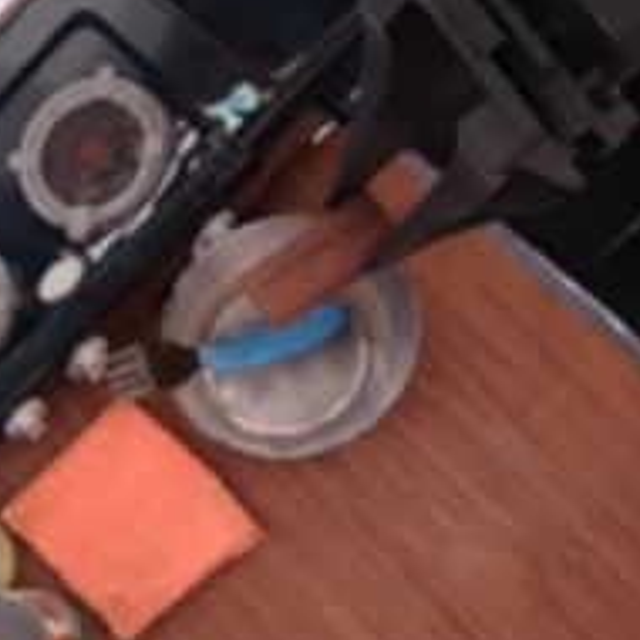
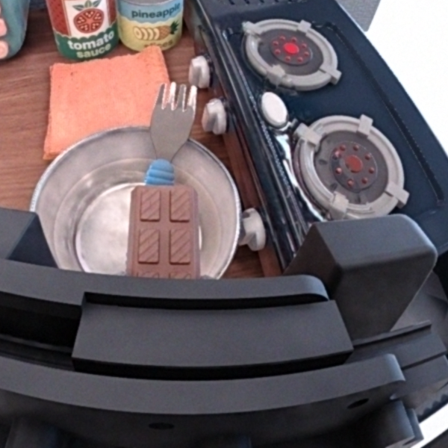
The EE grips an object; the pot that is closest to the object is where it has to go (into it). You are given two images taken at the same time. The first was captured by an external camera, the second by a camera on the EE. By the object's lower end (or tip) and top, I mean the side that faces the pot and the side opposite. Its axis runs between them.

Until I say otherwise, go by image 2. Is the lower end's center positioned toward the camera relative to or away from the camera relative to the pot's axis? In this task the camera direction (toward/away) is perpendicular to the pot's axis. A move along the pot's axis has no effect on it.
toward
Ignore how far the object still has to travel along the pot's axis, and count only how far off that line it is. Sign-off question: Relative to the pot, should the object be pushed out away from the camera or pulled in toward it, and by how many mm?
Out away from the camera, 30 mm
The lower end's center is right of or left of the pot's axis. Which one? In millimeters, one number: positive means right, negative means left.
13
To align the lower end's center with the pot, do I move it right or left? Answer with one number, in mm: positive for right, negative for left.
-13
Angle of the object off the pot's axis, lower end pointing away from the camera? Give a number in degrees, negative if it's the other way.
1
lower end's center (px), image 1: (318, 263)
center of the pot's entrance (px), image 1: (284, 335)
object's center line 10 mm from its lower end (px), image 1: (319, 255)
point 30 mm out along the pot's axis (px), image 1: (284, 317)
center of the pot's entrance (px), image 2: (133, 210)
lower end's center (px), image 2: (163, 253)
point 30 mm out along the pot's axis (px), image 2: (129, 185)
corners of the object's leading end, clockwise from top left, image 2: (131, 190), (197, 192), (201, 321), (123, 319)
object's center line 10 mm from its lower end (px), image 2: (164, 247)
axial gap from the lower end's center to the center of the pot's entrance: 13 mm
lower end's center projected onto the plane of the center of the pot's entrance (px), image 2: (163, 260)
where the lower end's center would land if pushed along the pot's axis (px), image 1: (317, 273)
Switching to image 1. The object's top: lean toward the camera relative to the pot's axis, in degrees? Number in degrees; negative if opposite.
-1
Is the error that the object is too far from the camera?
Yes
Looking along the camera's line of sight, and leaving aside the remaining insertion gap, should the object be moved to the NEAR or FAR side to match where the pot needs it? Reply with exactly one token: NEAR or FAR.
NEAR
